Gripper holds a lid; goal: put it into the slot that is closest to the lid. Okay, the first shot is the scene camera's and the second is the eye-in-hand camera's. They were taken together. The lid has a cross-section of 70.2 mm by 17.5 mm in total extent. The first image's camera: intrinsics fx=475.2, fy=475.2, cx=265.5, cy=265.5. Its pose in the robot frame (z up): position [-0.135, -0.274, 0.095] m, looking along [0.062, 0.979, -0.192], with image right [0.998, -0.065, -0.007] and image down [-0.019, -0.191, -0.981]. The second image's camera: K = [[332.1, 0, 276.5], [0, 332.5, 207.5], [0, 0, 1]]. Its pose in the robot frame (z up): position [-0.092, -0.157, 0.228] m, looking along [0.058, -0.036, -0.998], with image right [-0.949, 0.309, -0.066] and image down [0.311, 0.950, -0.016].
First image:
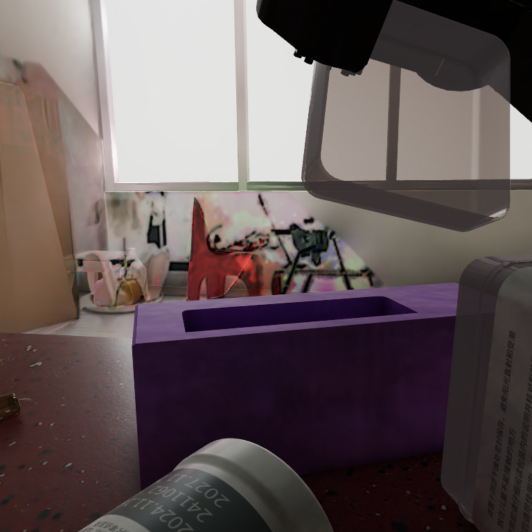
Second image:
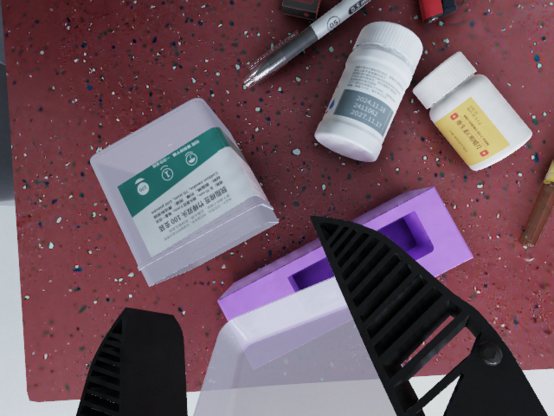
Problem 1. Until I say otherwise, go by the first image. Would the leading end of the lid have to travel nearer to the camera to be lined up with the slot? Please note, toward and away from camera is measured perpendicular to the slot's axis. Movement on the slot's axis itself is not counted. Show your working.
The first image: leading end at x=403, y=210, slot at x=297, y=311
The second image: leading end at x=298, y=308, slot at x=360, y=263
Let g be the gap along the axis, d the offset away from the first image's camera, and s the offset to the right in the first image
s ≈ 33.8 mm
In the first image it looks 34.0 mm out along the axis: 0.96 g + 0.28 d - 0.03 s = 34.0
In the second image it looks 32.2 mm across the axis (down is positive): 0.73 d + 0.69 s = 32.2
Solving: g = 32.9 mm, d = 12.2 mm
So: yes
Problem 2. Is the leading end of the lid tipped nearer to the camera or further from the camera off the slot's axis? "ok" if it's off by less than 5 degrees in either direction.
nearer
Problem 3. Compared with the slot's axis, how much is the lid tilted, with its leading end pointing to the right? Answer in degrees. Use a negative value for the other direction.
-3
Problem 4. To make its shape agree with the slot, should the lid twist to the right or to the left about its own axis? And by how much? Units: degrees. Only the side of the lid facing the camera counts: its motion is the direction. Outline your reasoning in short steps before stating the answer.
Across its leading end, its midline runs from x=315, y=189 to x=483, y=229
Matched to the slot, that would run from x=315, y=189 to x=484, y=229
So it's rolled about 0°
So: 0 degrees
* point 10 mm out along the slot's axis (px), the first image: x=297, y=282
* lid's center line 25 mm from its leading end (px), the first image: x=407, y=143
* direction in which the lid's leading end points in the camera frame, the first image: [-0.13, 0.96, -0.25]
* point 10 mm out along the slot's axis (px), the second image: x=364, y=266
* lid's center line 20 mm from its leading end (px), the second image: x=297, y=345
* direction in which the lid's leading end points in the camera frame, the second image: [0.08, -0.43, 0.90]
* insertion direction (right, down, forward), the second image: [0.07, 0.02, 1.00]
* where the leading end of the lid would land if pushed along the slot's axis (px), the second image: x=298, y=291
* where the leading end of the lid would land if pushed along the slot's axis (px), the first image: x=398, y=305
